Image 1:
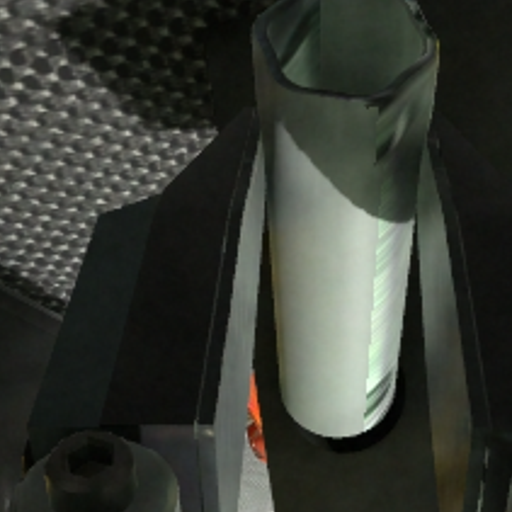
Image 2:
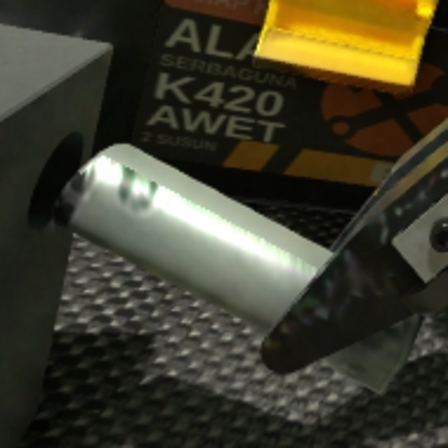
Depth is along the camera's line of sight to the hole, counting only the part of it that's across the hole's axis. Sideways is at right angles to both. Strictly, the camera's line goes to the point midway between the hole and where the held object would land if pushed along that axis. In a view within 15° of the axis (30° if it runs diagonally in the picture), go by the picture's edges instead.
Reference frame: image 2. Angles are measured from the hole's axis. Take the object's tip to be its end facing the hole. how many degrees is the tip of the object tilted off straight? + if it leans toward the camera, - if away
-7°
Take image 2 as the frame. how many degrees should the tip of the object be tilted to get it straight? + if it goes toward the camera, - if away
+7°
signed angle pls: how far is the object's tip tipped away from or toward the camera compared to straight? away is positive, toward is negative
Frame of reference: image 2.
+7°
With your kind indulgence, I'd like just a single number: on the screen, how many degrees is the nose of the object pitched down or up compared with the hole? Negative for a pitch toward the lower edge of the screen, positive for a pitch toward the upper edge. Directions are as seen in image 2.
+21°
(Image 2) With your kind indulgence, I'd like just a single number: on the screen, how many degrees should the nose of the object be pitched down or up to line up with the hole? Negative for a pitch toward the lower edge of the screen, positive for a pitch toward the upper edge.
-21°
